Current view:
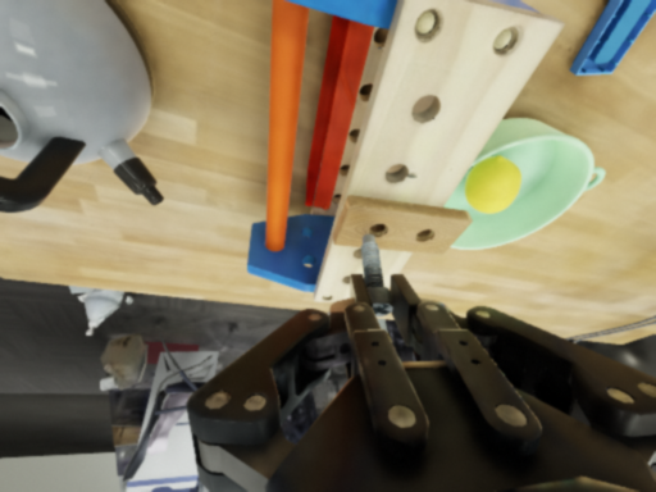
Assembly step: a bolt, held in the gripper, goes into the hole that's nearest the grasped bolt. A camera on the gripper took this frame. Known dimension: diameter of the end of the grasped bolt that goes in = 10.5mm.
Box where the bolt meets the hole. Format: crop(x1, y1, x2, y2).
crop(300, 180, 430, 310)
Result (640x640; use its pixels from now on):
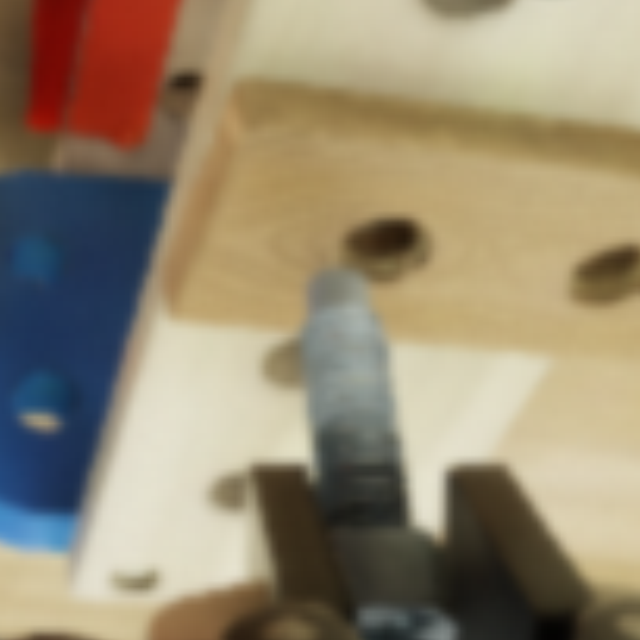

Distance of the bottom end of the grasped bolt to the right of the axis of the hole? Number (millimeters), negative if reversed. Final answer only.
-7.4

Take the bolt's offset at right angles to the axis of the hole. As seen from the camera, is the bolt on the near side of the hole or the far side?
near

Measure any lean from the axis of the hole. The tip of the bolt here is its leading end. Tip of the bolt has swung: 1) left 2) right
2

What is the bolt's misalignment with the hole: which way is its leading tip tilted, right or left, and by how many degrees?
Right, 3 degrees
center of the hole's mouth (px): (384,251)
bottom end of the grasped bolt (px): (335,284)
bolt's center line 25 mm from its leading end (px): (355,439)
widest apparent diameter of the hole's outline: 96 px
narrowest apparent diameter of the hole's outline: 60 px
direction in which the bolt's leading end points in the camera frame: [-0.01, -0.79, 0.62]
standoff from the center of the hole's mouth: 7.6 mm
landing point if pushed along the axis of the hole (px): (327,242)
